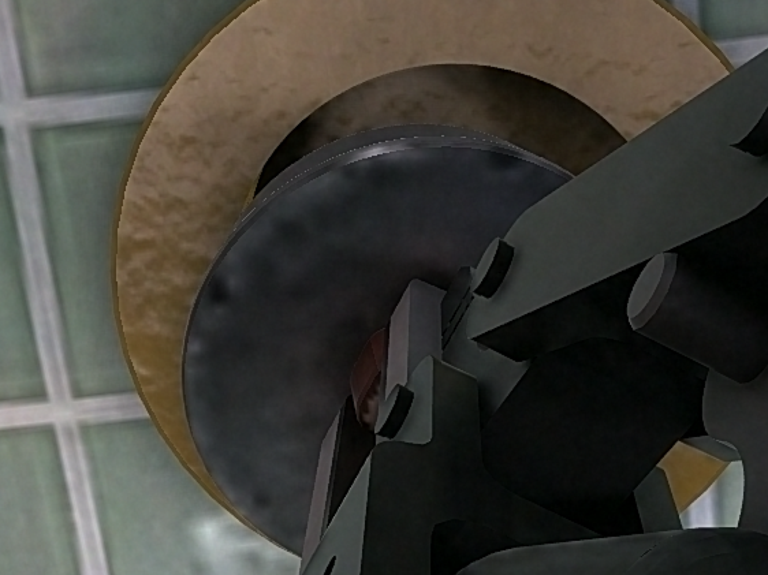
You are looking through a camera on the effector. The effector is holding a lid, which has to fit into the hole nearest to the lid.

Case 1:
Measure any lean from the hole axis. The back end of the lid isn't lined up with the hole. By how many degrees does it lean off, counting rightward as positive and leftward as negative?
+9°
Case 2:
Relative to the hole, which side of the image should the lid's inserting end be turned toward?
Right
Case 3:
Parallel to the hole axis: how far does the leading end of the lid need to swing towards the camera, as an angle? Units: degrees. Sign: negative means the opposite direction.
-7
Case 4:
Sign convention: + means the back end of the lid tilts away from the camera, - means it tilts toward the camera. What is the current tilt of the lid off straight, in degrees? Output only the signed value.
+7
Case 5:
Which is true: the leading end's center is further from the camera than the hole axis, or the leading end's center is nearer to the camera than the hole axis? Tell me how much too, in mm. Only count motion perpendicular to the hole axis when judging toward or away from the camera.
3 mm further
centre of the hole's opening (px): x=453, y=286
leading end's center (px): x=412, y=318
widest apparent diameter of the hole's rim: 447 px
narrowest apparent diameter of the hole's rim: 424 px
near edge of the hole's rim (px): x=461, y=63
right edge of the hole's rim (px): x=677, y=294
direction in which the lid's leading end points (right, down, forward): [-0.13, -0.40, 0.91]
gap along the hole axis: 7 mm
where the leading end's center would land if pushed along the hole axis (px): x=413, y=303
